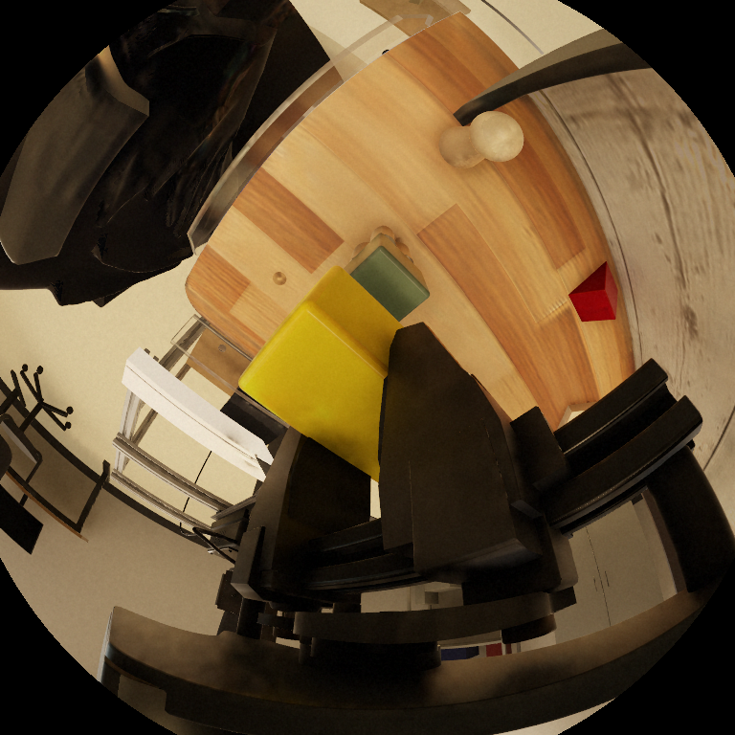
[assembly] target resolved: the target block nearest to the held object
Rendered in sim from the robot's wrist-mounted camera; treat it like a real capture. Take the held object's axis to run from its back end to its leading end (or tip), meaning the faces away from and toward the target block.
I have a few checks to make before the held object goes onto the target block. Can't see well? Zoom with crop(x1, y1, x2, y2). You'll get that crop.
crop(240, 220, 520, 500)
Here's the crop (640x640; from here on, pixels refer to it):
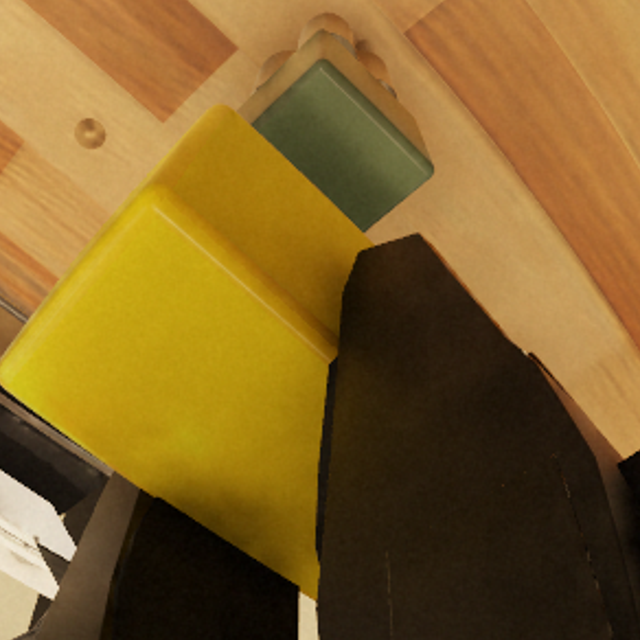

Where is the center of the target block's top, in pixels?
[321, 172]

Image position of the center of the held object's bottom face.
[318, 329]

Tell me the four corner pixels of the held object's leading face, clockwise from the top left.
[222, 94], [531, 402], [384, 492], [83, 249]

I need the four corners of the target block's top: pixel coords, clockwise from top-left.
[201, 174], [323, 55], [441, 174], [318, 274]

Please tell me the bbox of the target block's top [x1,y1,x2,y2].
[201, 55, 441, 274]

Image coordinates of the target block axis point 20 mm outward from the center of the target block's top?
[320, 227]

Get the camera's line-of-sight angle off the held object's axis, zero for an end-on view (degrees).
34°

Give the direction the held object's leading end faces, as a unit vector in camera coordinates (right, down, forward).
[0.10, -0.56, 0.82]

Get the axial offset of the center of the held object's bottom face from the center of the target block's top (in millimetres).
32.4 mm

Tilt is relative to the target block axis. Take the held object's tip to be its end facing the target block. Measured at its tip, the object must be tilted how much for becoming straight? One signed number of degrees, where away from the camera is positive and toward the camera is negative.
-3°

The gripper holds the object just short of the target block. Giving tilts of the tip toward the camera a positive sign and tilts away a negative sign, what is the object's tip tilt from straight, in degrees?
-3°

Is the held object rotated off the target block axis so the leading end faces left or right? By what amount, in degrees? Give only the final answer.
right, 3°

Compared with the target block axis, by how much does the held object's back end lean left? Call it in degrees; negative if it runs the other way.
3

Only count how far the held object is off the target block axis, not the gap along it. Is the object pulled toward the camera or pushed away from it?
pushed

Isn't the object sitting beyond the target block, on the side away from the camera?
Yes
